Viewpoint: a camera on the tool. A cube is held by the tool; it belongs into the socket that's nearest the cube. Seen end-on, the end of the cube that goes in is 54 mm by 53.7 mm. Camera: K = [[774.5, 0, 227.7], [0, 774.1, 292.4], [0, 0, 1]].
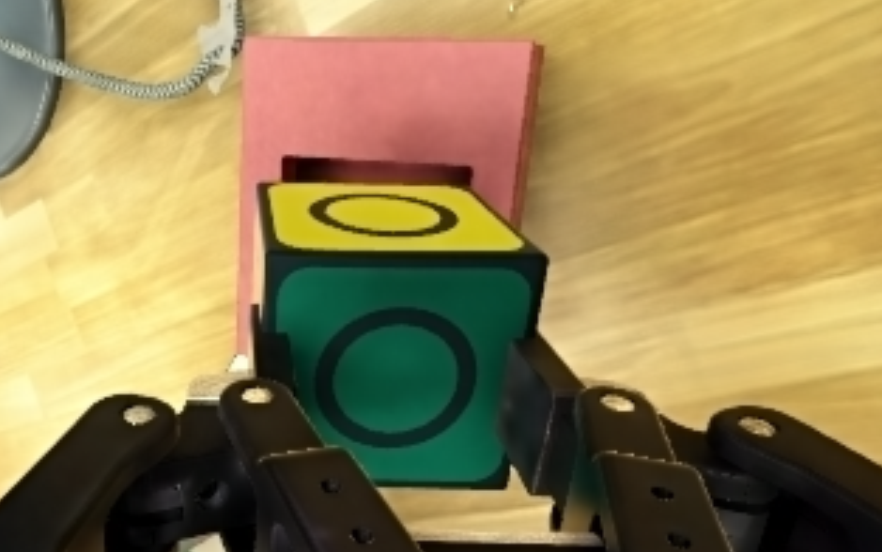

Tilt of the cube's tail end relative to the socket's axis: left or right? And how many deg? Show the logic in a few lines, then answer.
Leading end at (355, 281)
50 mm back along its center line: (390, 369)
If it were straight, that would be at (317, 341)
The difference has a component of 73.0 px right
At about 4.92 px/mm, that's 73.0 / 4.92 = 14.8 mm
Its tail end leans asin(14.8 / 50) = 17° that way, so its leading end points left
Answer: right, 17°
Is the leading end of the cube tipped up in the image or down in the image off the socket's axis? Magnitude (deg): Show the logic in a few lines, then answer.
Leading end at (355, 281)
50 mm back along its center line: (390, 369)
If it were straight, that would be at (317, 341)
The difference has a component of 23.5 px down in the image
At about 4.6 px/mm, that's 23.5 / 4.6 = 5.1 mm
Its tail end leans asin(5.1 / 50) = 6° that way, so its leading end points up in the image
Answer: up, 6°
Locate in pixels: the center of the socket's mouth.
(367, 253)
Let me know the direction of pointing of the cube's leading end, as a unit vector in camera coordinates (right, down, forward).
[0.01, -0.37, 0.93]
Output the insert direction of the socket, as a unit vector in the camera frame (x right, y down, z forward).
[0.30, -0.26, 0.92]
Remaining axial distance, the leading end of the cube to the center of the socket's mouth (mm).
Can't tell exactly when looking along the axis: roughly 12 to 36 mm. A side view would help.
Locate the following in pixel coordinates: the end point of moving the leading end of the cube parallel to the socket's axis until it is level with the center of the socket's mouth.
(370, 256)
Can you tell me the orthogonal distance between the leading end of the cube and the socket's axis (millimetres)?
1.4 mm
